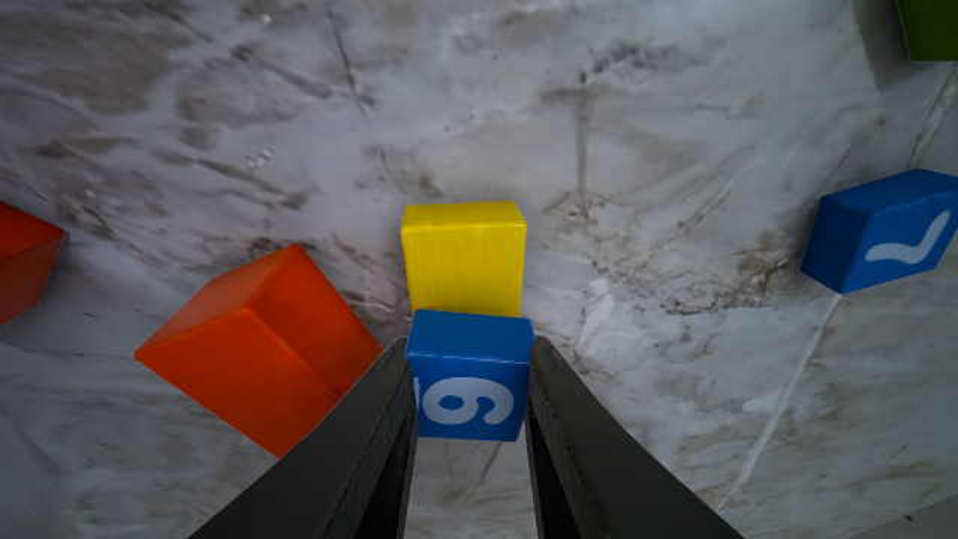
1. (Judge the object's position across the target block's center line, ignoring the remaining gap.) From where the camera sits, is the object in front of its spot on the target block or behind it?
behind

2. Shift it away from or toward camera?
Toward

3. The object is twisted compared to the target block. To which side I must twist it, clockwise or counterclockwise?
Counterclockwise

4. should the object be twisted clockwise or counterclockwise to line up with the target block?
counterclockwise

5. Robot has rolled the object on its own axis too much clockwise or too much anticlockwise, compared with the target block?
clockwise

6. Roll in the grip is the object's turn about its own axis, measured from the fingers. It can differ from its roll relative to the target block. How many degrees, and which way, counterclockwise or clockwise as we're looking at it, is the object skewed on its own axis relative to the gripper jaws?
7 degrees clockwise

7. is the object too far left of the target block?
yes

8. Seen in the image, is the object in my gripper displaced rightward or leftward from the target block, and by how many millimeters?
Leftward, 2 mm

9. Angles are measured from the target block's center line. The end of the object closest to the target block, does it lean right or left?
It leans right.

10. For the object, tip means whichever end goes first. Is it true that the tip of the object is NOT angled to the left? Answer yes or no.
yes

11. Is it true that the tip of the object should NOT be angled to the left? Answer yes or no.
no
